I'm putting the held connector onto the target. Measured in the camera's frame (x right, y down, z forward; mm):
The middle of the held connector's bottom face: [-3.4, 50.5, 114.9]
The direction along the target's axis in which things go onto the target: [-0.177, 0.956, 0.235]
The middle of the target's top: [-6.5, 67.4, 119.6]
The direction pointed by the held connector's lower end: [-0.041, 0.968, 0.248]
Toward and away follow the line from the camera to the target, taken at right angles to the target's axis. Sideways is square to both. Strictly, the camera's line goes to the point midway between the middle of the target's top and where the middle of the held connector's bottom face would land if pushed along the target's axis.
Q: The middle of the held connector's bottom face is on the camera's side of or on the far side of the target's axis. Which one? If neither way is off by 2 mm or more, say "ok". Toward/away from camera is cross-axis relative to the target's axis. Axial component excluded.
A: ok
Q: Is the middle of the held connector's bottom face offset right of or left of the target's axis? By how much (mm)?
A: 0.1 mm left
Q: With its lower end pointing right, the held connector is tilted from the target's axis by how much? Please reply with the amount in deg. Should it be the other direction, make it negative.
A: +7.8
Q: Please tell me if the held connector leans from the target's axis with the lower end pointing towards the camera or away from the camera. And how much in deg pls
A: 1.3° away
